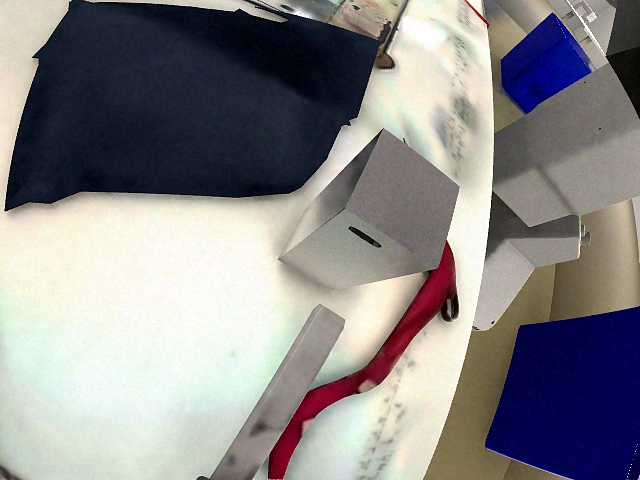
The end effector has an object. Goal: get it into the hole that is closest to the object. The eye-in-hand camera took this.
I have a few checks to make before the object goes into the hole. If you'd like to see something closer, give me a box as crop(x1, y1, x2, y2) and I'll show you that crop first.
crop(190, 180, 480, 470)
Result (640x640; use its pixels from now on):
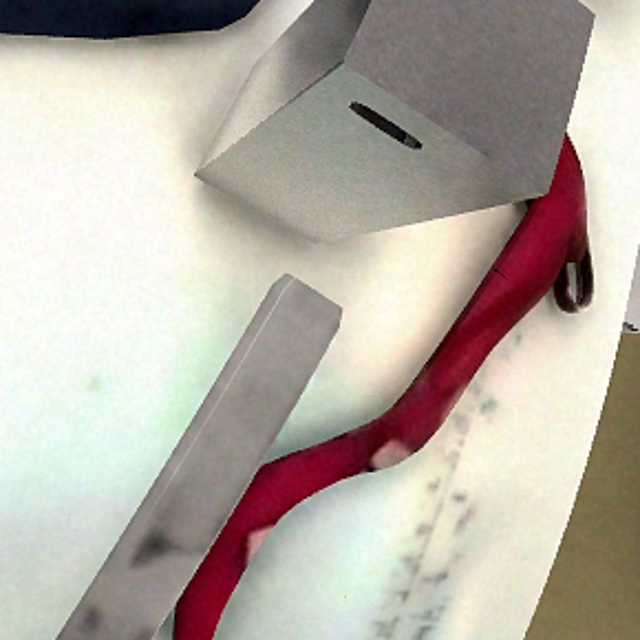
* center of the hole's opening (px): (386, 126)
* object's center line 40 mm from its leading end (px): (166, 542)
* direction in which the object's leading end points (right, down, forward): [0.49, -0.79, 0.36]
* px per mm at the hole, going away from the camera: 2.9
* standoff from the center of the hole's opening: 27 mm
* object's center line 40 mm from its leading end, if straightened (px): (188, 553)
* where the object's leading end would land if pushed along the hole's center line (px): (387, 128)
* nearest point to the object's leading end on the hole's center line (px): (313, 290)

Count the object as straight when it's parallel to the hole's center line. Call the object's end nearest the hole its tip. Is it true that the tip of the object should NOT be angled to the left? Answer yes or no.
no
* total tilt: 4.8°
